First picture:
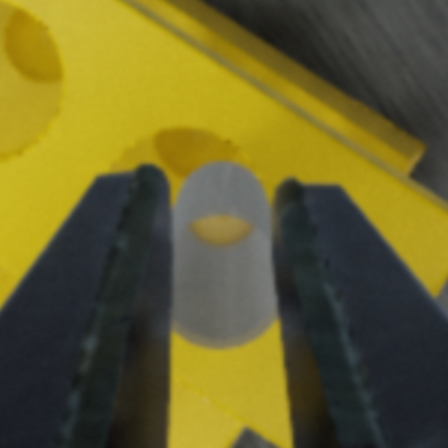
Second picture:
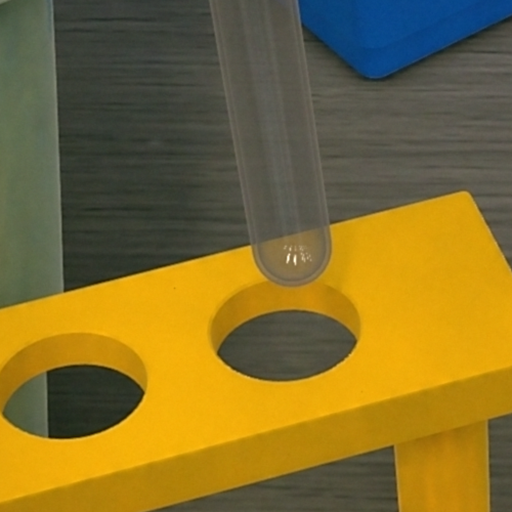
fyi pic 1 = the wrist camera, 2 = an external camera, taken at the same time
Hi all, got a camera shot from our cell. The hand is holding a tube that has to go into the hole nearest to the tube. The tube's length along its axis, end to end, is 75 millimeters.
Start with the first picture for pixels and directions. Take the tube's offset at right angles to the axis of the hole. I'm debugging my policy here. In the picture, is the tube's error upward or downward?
Upward
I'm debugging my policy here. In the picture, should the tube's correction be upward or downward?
Downward
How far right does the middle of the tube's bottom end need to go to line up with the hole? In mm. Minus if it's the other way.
-5
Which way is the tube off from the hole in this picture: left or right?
right
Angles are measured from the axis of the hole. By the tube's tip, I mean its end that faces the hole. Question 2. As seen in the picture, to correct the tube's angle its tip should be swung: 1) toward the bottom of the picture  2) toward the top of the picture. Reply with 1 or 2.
2
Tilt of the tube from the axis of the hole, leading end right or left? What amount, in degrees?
0°
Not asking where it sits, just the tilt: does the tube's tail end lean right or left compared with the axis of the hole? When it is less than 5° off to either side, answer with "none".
none
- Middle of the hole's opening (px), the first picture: (182,211)
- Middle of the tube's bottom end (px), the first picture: (222,203)
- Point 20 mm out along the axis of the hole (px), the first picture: (177,239)
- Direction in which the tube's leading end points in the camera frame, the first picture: [-0.03, 0.11, 0.99]
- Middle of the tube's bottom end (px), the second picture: (296,278)
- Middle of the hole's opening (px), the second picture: (285,327)
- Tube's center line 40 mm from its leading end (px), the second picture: (261,53)
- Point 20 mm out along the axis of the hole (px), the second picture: (276,223)
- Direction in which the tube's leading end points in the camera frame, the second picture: [0.09, 0.78, 0.62]
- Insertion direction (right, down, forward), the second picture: [0.03, 0.75, 0.66]
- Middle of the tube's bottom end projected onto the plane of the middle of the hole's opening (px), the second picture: (298,301)
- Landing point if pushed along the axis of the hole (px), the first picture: (222,197)
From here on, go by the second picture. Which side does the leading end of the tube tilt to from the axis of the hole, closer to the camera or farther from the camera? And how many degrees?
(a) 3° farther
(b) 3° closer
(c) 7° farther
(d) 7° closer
b
